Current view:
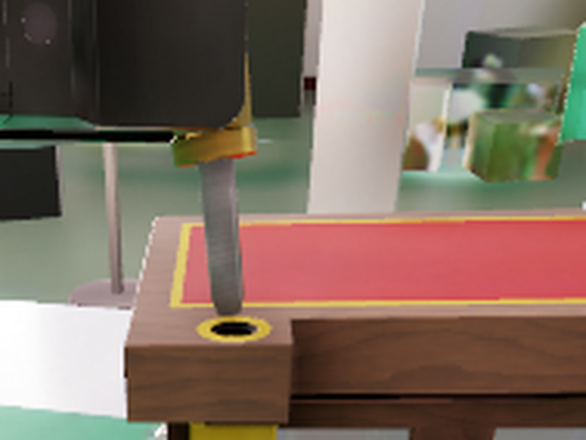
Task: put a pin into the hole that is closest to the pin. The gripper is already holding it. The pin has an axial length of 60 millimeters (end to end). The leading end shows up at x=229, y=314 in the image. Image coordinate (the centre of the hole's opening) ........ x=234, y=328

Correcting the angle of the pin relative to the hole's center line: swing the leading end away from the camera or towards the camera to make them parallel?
away
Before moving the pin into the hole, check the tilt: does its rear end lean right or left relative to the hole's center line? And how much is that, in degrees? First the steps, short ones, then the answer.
Leading end at x=229, y=314
20 mm back along its center line: x=217, y=188
If it were straight, that would be at x=232, y=189
The difference has a component of 15.2 px left
At about 6.02 px/mm, that's 15.2 / 6.02 = 2.5 mm
Its rear end leans asin(2.5 / 20) = 7° that way, so its leading end points right
So: left, 7°
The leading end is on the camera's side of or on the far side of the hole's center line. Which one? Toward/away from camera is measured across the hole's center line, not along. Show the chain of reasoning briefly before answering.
Leading end at x=229, y=314, hole at x=234, y=328
Gap along the axis ≈ 1.0 mm
Pushed straight in, it lands at x=229, y=320
Its miss has a component of 8.2 px away from the camera
Scale that way ≈ 1.91 px/mm
Offset = 8.2 / 1.91 = 4.3 mm
So: far side
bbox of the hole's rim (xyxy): [213, 321, 254, 336]
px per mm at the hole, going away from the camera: 1.9
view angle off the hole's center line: 72°
